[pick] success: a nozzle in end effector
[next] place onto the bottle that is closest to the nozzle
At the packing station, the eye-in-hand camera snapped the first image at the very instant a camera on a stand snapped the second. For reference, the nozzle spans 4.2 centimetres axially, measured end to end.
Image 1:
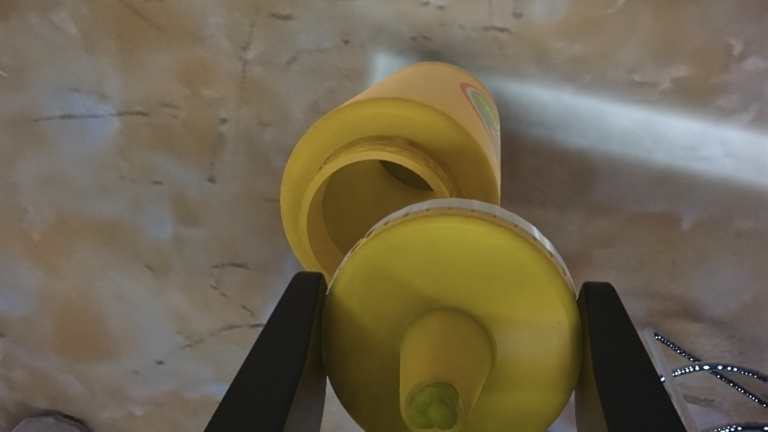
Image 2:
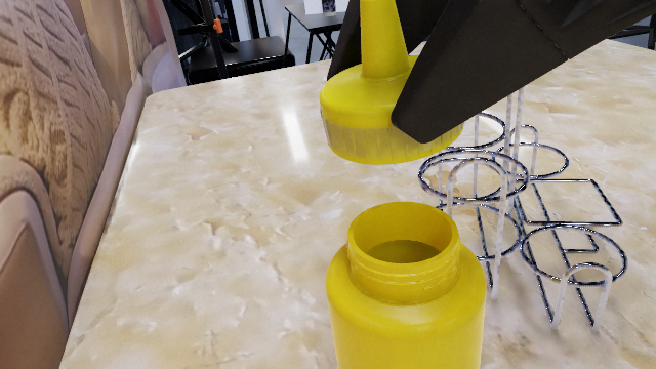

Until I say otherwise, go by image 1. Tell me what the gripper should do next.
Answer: Tilt the nozzle's rear end 2.1 degrees to the right and 5.0 degrees away from the viewer, pivoting on its leading end. Move the nozzle 17.8 mm to the left and 2.2 mm toward the viewer. Then push it straight on.
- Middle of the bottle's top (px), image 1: (376, 229)
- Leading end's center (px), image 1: (454, 315)
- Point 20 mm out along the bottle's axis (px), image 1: (357, 262)
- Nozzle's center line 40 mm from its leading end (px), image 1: (431, 422)
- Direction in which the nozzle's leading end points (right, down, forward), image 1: [0.15, -0.17, 0.97]
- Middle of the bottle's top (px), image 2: (401, 231)
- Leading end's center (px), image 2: (393, 129)
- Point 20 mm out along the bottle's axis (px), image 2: (399, 167)
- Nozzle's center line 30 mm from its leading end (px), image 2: (379, 22)
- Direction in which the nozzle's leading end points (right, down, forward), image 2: [0.20, 0.82, 0.53]
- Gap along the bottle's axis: 22.6 mm
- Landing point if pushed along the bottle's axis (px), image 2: (396, 196)
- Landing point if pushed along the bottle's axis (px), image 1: (461, 269)
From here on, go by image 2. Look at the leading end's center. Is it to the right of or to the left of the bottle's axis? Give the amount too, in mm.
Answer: Left, 1.1 mm
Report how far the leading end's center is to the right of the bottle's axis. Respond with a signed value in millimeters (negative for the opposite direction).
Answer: -1.1
